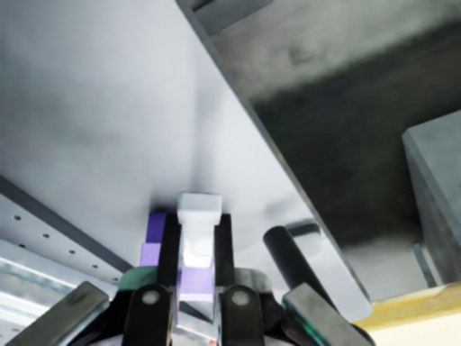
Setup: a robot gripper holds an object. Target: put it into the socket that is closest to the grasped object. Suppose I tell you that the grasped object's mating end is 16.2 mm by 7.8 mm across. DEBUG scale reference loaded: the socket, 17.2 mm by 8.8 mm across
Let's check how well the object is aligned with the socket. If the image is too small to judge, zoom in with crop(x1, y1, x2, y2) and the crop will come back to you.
crop(140, 190, 240, 290)
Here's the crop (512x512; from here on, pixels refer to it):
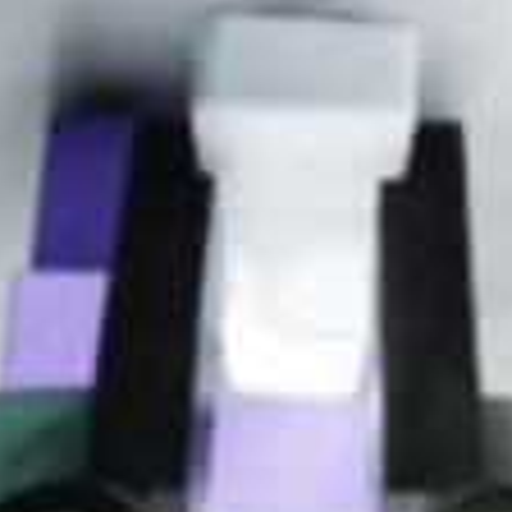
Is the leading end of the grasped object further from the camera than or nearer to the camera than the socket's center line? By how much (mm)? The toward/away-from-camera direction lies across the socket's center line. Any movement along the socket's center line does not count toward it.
0 mm
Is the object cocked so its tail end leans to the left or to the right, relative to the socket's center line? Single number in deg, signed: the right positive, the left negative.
-1
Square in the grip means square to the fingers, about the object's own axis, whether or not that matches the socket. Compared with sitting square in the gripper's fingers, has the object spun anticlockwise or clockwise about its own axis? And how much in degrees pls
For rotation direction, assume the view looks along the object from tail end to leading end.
0°
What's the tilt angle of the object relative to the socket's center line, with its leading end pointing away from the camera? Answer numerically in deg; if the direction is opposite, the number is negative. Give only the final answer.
9
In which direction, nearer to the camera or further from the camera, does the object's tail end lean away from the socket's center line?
Nearer
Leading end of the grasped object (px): (296, 360)
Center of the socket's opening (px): (277, 358)
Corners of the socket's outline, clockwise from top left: (211, 322), (346, 326), (344, 394), (207, 391)
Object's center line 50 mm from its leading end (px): (301, 280)
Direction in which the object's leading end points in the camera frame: [-0.09, 0.37, 0.92]
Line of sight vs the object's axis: 9°
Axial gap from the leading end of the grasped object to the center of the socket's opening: 1 mm
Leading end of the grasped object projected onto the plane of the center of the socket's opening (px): (296, 362)
